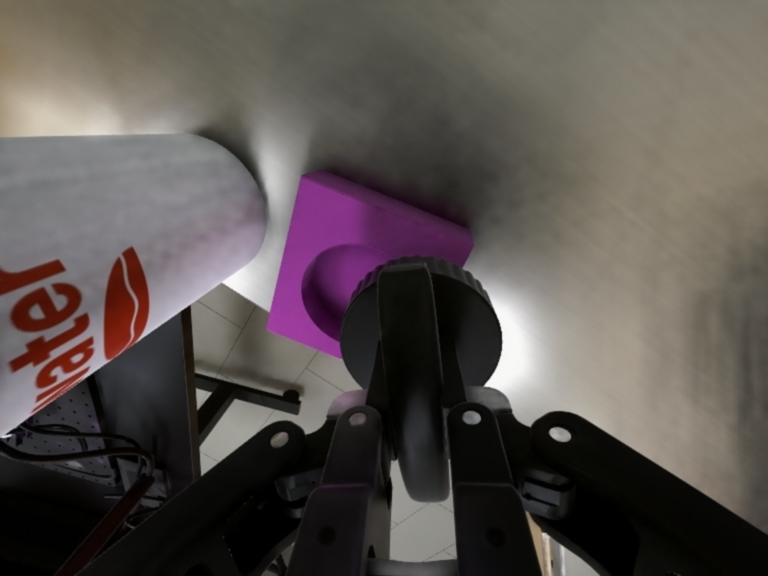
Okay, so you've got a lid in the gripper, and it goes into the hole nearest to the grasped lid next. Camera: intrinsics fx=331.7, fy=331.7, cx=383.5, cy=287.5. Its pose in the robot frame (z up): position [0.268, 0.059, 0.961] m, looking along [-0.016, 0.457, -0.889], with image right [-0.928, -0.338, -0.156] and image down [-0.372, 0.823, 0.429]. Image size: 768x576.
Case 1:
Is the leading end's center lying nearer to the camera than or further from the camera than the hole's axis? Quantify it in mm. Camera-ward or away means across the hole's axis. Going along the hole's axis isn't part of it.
nearer, 18 mm

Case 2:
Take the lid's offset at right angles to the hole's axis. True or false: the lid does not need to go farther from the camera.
False

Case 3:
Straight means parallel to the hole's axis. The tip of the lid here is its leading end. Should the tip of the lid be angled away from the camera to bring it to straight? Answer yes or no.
no

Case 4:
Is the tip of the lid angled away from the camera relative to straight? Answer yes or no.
yes

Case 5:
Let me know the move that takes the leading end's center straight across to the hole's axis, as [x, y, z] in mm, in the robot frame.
[33.2, 20.9, 0.0]

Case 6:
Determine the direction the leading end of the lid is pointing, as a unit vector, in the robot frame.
[0.04, 0.07, -1.00]

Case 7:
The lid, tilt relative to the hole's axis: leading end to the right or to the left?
left

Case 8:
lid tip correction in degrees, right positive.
3

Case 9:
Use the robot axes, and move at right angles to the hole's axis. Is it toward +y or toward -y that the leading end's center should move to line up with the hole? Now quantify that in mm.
+y, 21 mm

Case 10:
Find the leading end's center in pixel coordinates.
(418, 323)

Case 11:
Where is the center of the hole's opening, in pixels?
(357, 299)

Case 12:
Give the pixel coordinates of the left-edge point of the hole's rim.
(301, 281)

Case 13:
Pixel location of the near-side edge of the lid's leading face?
(442, 257)

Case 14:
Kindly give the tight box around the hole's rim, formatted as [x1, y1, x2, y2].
[301, 243, 415, 347]

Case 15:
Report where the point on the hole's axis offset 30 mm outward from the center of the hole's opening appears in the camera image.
(344, 325)

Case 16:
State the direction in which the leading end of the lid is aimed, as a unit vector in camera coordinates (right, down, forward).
[0.09, -0.38, 0.92]

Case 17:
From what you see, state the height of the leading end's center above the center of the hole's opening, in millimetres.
35 mm

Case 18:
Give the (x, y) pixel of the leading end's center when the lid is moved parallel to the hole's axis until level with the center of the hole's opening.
(422, 291)

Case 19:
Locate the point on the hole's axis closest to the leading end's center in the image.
(341, 331)

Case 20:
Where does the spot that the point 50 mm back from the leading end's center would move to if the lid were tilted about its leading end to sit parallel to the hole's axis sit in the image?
(409, 399)
